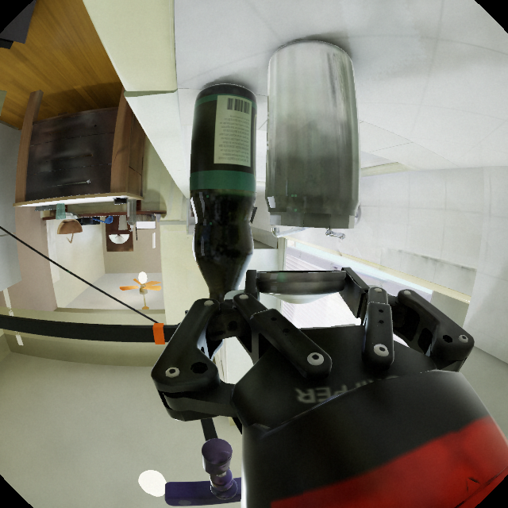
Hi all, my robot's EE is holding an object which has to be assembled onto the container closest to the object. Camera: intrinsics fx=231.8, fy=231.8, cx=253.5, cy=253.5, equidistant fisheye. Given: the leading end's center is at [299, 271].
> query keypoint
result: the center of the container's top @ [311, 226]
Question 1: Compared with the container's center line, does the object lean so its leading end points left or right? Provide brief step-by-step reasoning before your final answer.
Leading end at [299, 271]
20 mm back along its center line: [299, 298]
If it were straight, that would be at [297, 296]
The difference has a component of 2.3 px right
At about 1.33 px/mm, that's 2.3 / 1.33 = 1.7 mm
Its rear end leans asin(1.7 / 20) = 5° that way, so its leading end points left
Answer: left
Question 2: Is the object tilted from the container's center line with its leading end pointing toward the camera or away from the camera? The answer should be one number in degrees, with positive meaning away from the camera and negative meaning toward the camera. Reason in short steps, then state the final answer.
Leading end at [299, 271]
20 mm back along its center line: [299, 298]
If it were straight, that would be at [297, 296]
The difference has a component of 2.1 px toward the camera
At about 0.47 px/mm, that's 2.1 / 0.47 = 4.5 mm
Its rear end leans asin(4.5 / 20) = 13° that way, so its leading end points away from the camera
Answer: 13
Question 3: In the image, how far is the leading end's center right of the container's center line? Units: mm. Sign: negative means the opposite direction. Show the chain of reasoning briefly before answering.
Leading end at [299, 271], container at [311, 226]
Gap along the axis ≈ 33.3 mm
Pushed straight on, it lands at [302, 225]
Its miss has a component of 9.2 px left
Scale that way ≈ 1.39 px/mm
Offset = 9.2 / 1.39 = 6.6 mm
Answer: -6.6
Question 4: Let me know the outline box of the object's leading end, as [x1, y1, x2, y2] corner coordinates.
[253, 270, 345, 273]
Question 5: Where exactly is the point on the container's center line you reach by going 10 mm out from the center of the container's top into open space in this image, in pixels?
[310, 239]
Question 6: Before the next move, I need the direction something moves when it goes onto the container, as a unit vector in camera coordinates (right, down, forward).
[0.03, -0.98, -0.18]
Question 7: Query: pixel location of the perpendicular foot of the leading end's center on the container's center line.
[308, 270]
